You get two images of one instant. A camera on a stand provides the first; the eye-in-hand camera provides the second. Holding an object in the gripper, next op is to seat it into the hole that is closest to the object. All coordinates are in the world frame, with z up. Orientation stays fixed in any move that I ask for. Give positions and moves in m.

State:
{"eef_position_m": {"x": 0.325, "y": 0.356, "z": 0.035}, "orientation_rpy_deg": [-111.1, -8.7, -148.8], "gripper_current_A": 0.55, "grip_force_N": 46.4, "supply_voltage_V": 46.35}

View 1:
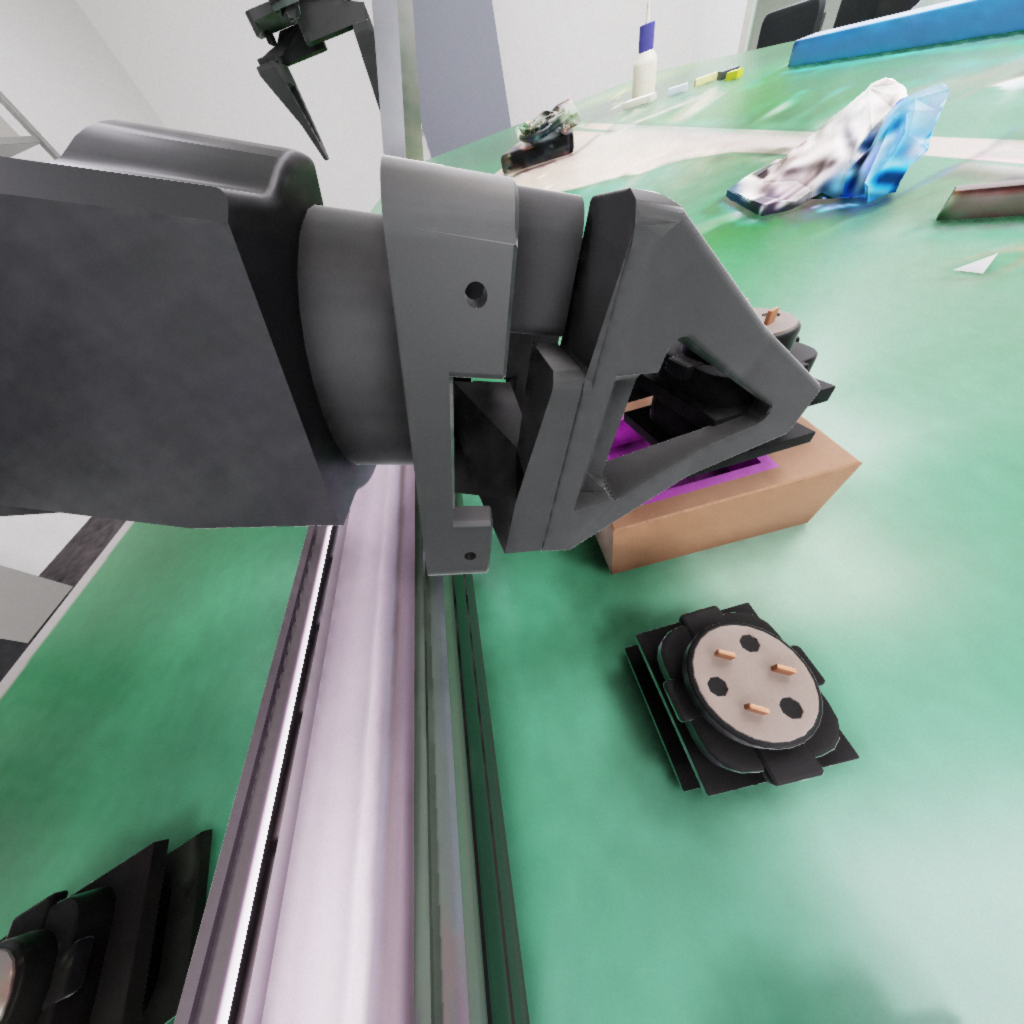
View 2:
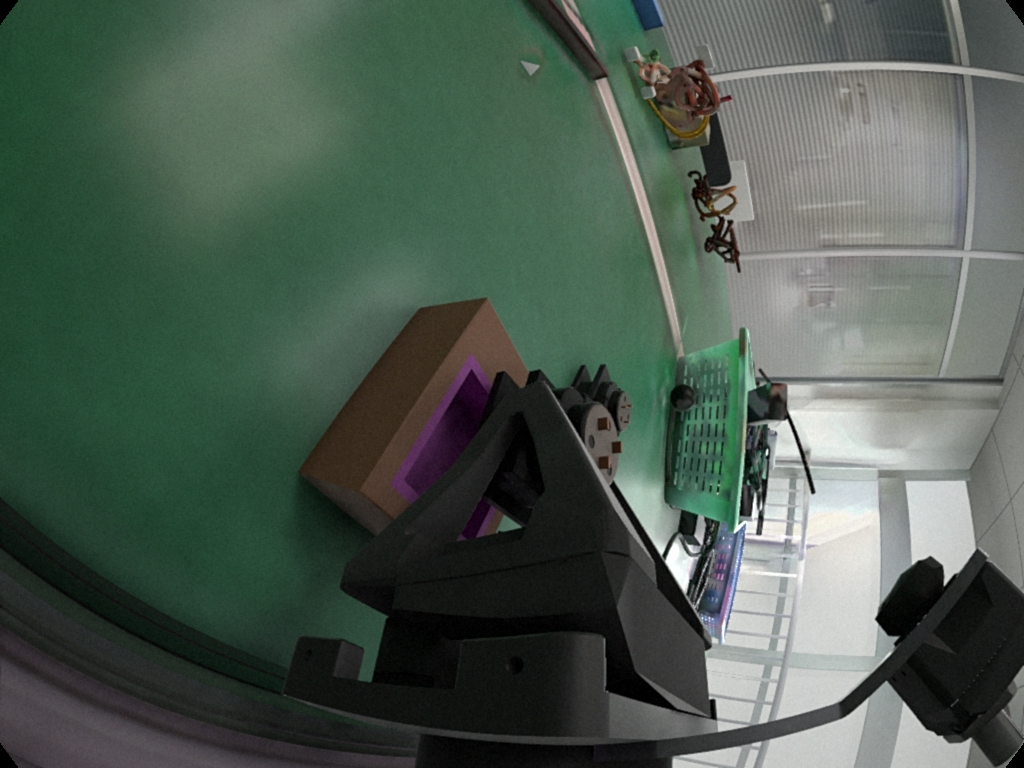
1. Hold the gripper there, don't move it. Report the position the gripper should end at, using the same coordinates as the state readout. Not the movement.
{"x": 0.325, "y": 0.356, "z": 0.035}
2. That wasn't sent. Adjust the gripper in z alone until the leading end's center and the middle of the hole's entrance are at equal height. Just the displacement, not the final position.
{"x": 0.000, "y": 0.000, "z": -0.009}
